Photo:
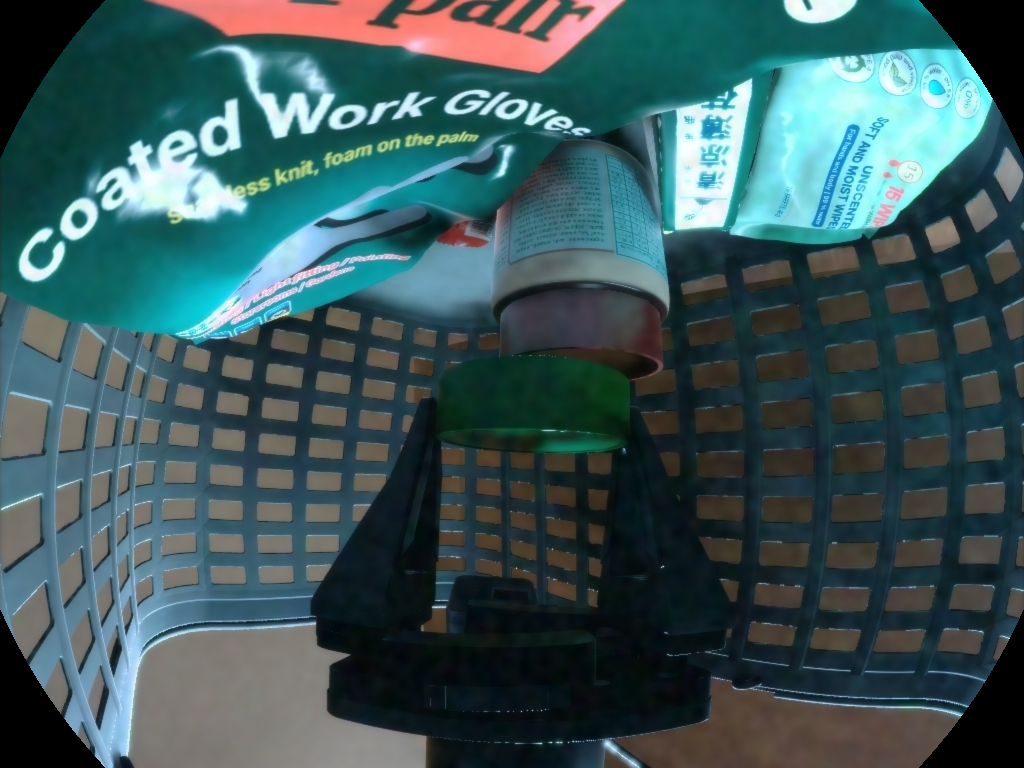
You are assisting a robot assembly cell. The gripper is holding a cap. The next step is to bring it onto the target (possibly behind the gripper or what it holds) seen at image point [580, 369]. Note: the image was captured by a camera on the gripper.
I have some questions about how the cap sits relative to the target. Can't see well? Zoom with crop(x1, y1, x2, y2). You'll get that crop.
crop(270, 190, 700, 620)
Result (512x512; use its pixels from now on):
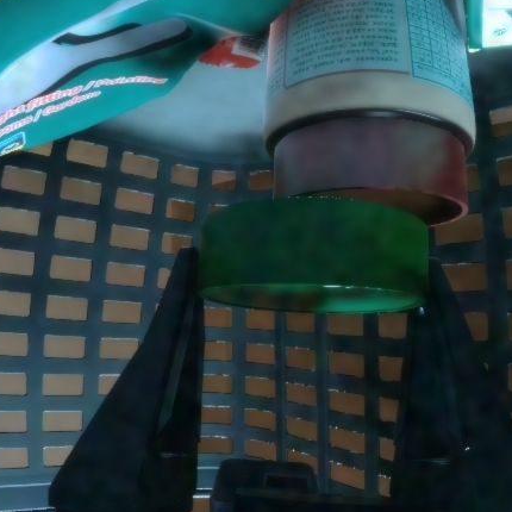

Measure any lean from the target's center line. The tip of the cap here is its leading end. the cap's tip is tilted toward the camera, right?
no

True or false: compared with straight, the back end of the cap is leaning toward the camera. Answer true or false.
true

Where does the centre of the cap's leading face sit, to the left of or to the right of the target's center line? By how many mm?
Left, 17 mm

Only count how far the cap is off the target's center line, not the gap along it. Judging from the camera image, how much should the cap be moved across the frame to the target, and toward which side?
17 mm toward the right

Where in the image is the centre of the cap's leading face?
(314,234)

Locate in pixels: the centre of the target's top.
(370,213)

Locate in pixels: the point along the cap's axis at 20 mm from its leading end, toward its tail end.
(312,301)

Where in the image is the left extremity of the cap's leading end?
(205,233)

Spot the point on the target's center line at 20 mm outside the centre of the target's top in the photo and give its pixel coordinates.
(369,280)

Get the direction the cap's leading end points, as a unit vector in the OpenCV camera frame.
[0.04, -0.96, 0.27]

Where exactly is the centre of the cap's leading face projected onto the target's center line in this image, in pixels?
(370,235)

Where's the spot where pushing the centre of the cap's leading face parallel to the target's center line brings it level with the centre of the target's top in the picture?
(314,212)
